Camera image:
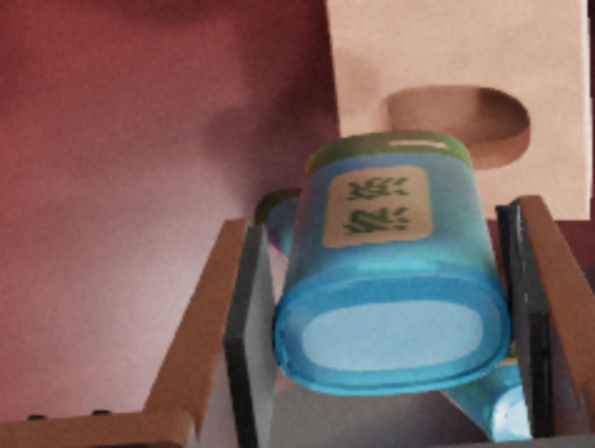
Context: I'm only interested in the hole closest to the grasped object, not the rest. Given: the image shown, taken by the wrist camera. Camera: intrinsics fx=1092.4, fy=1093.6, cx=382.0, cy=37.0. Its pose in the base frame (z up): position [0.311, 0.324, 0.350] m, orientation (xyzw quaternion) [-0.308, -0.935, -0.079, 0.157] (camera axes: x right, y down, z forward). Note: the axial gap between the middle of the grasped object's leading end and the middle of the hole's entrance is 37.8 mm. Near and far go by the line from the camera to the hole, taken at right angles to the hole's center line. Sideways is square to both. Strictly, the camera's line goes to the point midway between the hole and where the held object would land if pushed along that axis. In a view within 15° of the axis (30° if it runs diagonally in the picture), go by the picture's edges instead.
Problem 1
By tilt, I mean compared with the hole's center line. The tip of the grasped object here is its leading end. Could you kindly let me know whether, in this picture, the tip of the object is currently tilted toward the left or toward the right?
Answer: The tip is tilted toward the left.

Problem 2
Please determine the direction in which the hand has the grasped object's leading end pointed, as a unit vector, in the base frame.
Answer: [-0.37, 0.06, -0.93]

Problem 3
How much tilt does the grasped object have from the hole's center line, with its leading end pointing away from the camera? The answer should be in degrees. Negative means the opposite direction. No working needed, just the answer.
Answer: +8

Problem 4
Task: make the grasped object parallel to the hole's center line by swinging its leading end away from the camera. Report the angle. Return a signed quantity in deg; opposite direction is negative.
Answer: -8

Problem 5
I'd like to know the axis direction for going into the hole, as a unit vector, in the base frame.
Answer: [-0.56, 0.10, -0.82]
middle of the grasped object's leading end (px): (388,174)
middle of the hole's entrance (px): (450,128)
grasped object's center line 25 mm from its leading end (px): (389,215)
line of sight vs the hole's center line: 24°
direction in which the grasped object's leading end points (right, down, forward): [0.00, -0.23, 0.97]
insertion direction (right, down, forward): [0.20, -0.30, 0.93]
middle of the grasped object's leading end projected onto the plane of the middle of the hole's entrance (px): (416,115)
